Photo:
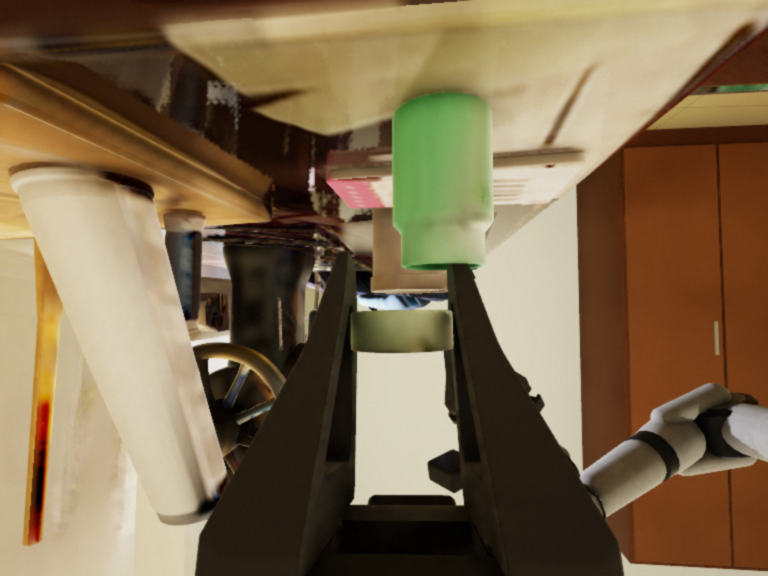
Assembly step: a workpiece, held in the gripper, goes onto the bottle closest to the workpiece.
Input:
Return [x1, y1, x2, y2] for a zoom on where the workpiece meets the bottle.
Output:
[250, 150, 510, 410]
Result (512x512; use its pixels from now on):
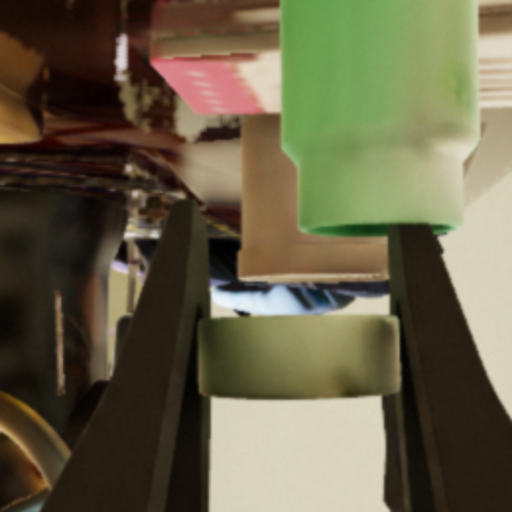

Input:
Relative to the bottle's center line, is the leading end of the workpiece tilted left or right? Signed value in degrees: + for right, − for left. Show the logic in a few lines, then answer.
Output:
Leading end at (297, 317)
10 mm back along its center line: (299, 385)
If it were straight, that would be at (298, 385)
The difference has a component of 1.3 px right
At about 6.79 px/mm, that's 1.3 / 6.79 = 0.2 mm
Its rear end leans asin(0.2 / 10) = 1° that way, so its leading end points left
=> -1

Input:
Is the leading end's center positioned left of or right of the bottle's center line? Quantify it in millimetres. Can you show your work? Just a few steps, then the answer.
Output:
Leading end at (297, 317), bottle at (379, 230)
Gap along the axis ≈ 13.1 mm
Pushed straight on, it lands at (297, 229)
Its miss has a component of 82.3 px left
Scale that way ≈ 6.67 px/mm
Offset = 82.3 / 6.67 = 12.3 mm
=> left, 12.3 mm

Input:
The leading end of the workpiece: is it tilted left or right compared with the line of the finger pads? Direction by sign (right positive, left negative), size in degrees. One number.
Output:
0

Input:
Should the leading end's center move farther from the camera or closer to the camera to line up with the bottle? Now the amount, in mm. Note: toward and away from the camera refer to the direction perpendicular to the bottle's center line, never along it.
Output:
Can't tell exactly from this view: probably between 7.0 mm closer and 6.0 mm farther. I'd look again from closer, or from another side.

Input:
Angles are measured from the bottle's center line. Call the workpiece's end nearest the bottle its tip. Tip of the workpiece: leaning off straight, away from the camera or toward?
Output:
Away
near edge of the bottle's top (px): (384, 222)
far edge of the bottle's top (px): (375, 237)
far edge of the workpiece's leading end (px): (302, 319)
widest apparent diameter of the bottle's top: 166 px
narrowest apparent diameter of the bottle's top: 15 px
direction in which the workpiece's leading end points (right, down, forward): [-0.02, -1.00, 0.08]
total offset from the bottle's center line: 13.1 mm
